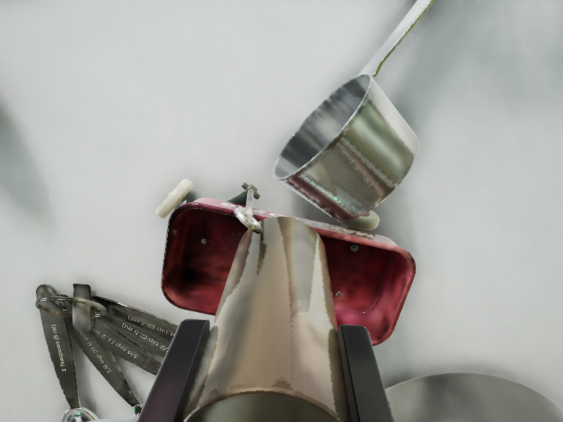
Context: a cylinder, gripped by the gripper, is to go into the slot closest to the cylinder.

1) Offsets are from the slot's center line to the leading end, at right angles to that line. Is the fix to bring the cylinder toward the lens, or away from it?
Away from the lens, 14.2 mm.

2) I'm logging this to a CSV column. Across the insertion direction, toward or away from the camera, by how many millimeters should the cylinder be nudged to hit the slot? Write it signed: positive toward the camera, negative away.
-14.2

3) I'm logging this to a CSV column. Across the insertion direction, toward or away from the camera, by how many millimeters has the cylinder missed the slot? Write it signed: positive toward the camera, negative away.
14.2

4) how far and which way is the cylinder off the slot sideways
2.2 mm left

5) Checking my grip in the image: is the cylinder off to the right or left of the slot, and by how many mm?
Left, 2.2 mm
